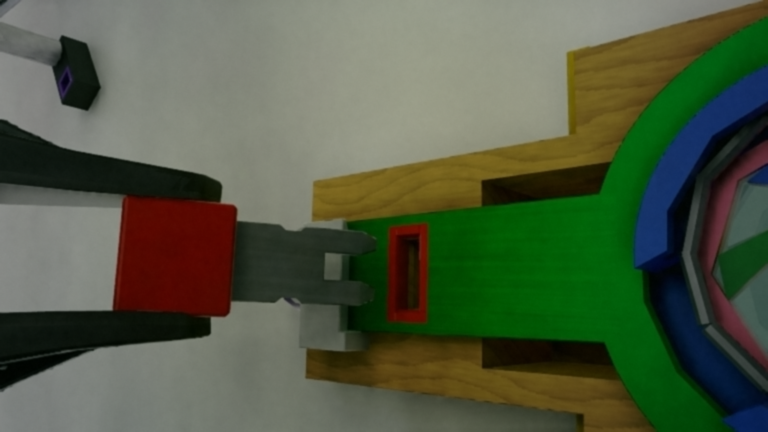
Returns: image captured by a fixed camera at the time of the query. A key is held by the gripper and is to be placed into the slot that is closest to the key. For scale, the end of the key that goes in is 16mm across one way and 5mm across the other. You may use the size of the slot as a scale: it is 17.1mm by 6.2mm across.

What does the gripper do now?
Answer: Tilt the key's tail end 2 degrees up in the image and 25 degrees toward the camera, pivoting on its leading end. Twist it 3 degrees counterclockwise, as seen from its tail end. Then guide it straight in.

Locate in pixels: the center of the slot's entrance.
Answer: (407, 273)

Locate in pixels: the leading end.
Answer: (374, 269)

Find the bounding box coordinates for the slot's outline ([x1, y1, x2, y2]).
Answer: [396, 235, 418, 310]

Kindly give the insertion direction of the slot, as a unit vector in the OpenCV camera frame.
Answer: [0.66, 0.13, 0.74]

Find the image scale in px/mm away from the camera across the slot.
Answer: 3.3

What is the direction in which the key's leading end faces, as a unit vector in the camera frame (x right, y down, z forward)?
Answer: [0.91, 0.09, 0.40]

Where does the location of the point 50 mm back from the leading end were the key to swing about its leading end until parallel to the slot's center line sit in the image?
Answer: (165, 248)

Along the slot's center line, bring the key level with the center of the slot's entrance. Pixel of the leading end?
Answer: (408, 272)
